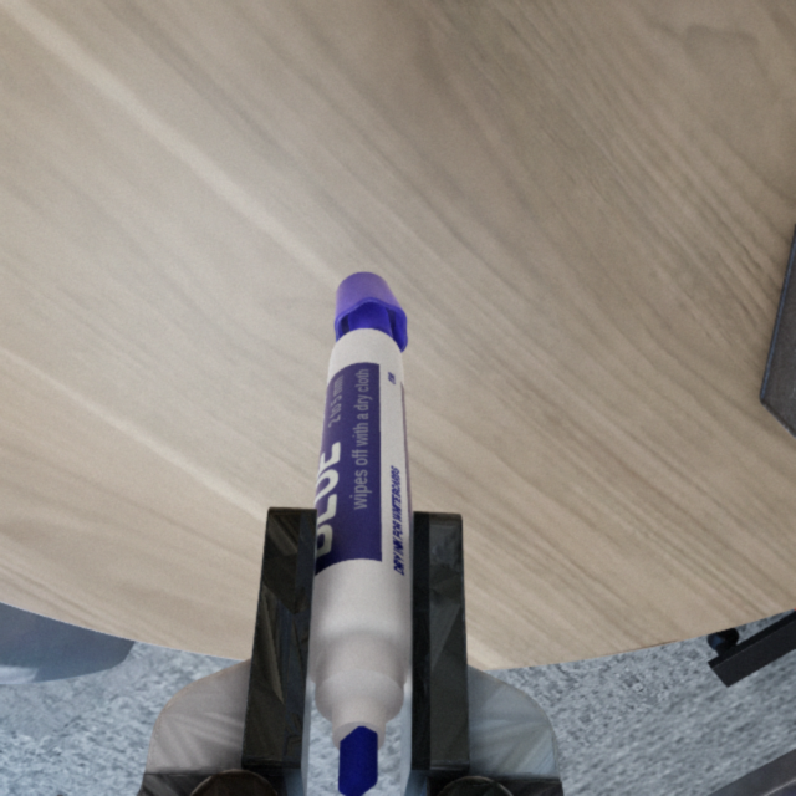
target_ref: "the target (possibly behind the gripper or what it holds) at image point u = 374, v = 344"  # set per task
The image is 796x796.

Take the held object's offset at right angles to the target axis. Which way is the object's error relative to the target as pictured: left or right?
Left
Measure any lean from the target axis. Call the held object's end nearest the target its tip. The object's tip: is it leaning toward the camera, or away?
away
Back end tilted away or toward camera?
toward
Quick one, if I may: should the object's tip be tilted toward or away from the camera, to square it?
Toward
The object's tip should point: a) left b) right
a
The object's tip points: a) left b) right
b
